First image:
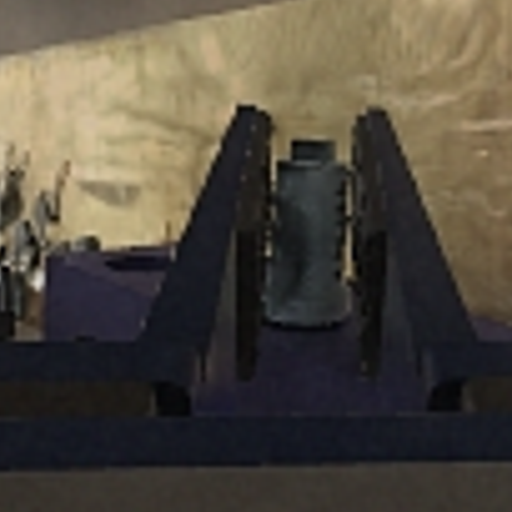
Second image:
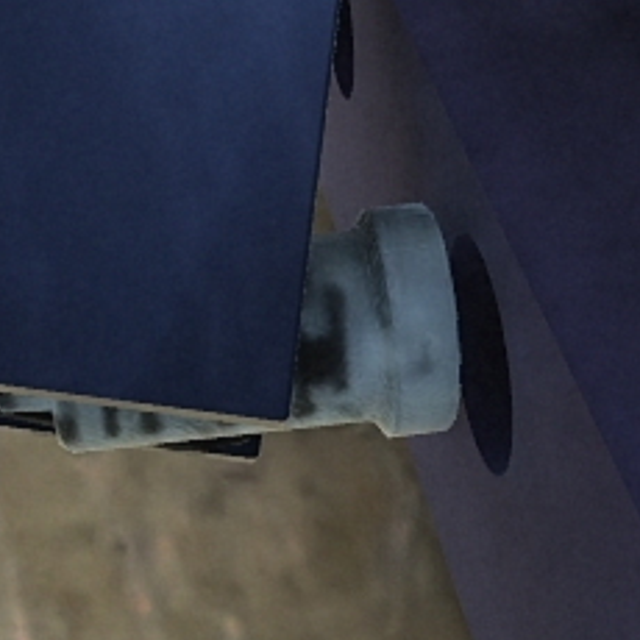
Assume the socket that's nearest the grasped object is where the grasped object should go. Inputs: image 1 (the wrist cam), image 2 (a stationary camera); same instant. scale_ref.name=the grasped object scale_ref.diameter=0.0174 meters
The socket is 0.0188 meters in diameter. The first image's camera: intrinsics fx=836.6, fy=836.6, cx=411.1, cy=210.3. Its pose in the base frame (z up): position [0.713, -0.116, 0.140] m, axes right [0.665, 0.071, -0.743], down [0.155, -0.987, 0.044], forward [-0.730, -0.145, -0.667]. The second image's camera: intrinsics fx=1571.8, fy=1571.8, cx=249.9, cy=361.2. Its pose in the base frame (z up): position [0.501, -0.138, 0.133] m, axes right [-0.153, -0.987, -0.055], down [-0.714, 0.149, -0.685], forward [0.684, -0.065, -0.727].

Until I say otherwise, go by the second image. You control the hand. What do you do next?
Shift the grasped object 0.0034 m toward the bottom of the picture and 0.0005 m toward the viewer. Then guide it straight in.
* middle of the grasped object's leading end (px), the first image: (304, 310)
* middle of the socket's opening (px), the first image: (303, 319)
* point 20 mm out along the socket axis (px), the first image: (309, 220)
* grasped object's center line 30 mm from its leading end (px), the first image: (313, 158)
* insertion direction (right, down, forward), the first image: [-0.07, 0.99, 0.14]
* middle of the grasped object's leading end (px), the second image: (436, 316)
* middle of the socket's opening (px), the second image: (478, 354)
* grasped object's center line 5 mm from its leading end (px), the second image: (371, 323)
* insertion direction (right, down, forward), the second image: [0.99, -0.15, 0.07]
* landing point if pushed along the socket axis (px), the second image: (470, 311)
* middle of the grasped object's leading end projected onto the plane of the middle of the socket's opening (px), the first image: (303, 324)
